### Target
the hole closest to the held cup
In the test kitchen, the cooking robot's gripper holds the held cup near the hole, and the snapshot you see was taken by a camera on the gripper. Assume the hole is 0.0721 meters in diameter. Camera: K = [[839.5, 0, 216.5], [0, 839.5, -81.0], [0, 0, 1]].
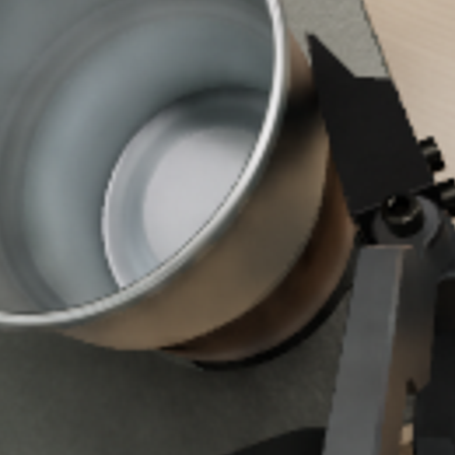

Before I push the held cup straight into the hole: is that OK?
Yes. It's lined up and straight, so slide it straight in.
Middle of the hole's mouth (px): [223, 206]
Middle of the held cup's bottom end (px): [219, 206]
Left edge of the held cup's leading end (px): [93, 218]
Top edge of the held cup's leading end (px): [219, 77]
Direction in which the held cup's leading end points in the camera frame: [0.32, 0.53, 0.79]
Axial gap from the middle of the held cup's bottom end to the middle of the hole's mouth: 2 mm
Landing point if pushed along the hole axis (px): [223, 209]
